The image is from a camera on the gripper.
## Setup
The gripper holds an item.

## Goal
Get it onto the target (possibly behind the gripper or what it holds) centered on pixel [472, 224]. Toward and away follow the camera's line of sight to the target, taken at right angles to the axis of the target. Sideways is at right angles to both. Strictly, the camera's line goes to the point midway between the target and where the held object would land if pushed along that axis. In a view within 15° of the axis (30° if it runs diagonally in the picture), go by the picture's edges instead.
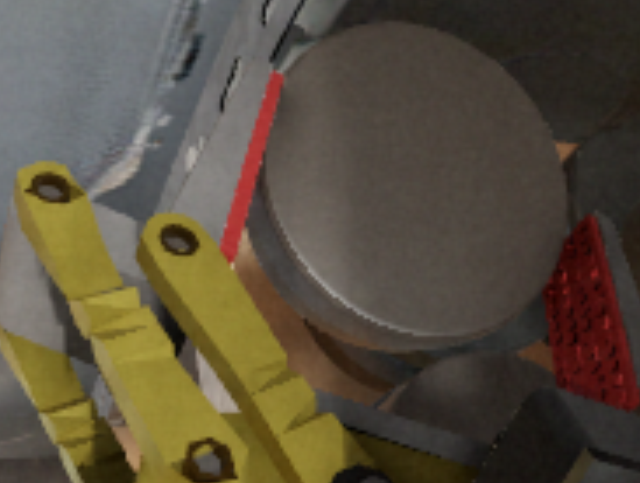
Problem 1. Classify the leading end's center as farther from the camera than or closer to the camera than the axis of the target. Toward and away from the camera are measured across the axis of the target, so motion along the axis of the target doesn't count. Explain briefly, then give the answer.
Leading end at [386, 203], target at [472, 224]
Gap along the axis ≈ 15.4 mm
Pushed straight on, it lands at [362, 231]
Its miss has a component of 82.4 px closer to the camera
Scale that way ≈ 2.71 px/mm
Offset = 82.4 / 2.71 = 30.4 mm
Final answer: Closer
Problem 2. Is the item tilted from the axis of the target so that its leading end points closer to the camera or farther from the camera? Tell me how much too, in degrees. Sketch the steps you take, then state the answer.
If it were straight, the item would be seen about 40° from end-on
It's seen about 29° from end-on
Its back end leans 40 - 29 = 11° closer to the camera, so its leading end points farther from the camera
Final answer: 11 degrees farther
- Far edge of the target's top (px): [530, 159]
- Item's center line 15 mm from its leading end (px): [410, 184]
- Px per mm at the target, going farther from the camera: 2.5
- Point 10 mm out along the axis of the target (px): [489, 207]
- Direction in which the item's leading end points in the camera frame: [-0.41, 0.30, 0.86]
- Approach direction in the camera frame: [-0.44, 0.48, 0.76]
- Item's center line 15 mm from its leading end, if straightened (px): [412, 173]
